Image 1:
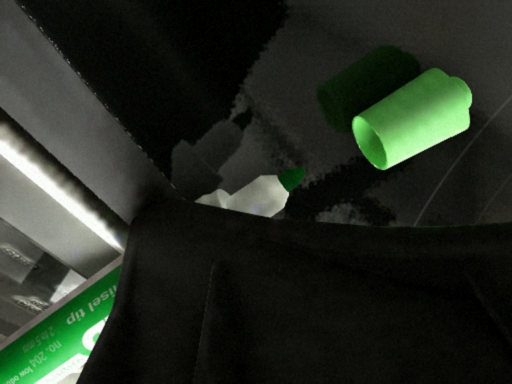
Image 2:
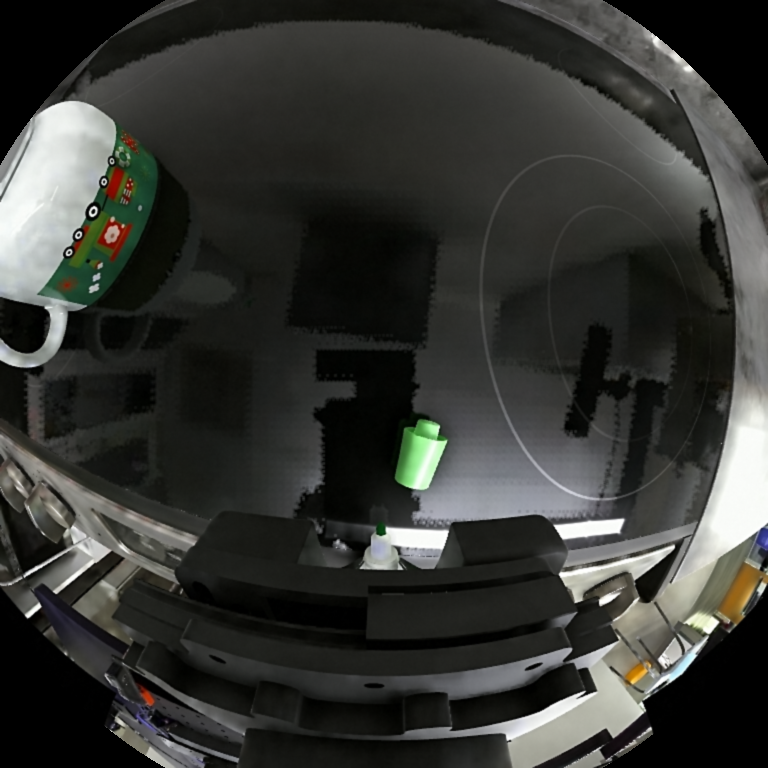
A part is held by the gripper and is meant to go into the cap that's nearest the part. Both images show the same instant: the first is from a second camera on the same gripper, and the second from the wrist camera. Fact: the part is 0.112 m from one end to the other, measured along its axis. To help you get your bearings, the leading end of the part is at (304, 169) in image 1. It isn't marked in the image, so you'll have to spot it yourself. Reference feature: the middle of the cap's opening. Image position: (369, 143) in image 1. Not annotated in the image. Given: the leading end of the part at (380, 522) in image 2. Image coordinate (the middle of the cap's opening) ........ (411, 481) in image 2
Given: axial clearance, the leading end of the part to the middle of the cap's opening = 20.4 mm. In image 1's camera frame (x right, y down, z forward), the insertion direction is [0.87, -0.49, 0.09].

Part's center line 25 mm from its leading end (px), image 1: (217, 229)
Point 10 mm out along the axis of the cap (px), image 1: (336, 162)
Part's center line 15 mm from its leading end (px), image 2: (381, 547)
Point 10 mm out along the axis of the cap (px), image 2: (405, 501)
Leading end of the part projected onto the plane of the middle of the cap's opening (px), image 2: (392, 482)
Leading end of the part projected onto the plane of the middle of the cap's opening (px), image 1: (379, 126)
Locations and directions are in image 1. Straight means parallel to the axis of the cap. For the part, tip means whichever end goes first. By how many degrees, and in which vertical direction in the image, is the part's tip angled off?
5° up
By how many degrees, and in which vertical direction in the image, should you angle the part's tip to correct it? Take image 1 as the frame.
5° down
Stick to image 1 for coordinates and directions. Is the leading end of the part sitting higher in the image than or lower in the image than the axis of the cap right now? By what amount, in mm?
2.3 mm higher
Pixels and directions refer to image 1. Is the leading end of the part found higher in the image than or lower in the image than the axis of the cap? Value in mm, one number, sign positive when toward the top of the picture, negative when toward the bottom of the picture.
2.3
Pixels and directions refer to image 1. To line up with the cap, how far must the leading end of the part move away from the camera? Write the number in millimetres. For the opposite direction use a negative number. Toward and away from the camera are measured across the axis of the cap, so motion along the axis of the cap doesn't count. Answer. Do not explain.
10.5
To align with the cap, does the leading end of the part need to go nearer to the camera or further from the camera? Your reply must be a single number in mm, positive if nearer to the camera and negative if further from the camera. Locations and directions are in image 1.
-10.5
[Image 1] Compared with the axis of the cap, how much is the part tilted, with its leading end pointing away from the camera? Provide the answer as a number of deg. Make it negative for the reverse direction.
-16
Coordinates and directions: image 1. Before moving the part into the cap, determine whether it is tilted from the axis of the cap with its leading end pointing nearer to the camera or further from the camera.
Nearer
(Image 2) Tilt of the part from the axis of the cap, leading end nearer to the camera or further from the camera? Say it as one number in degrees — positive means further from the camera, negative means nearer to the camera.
-10
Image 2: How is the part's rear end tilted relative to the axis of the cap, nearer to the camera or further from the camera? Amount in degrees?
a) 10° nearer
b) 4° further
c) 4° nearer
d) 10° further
d
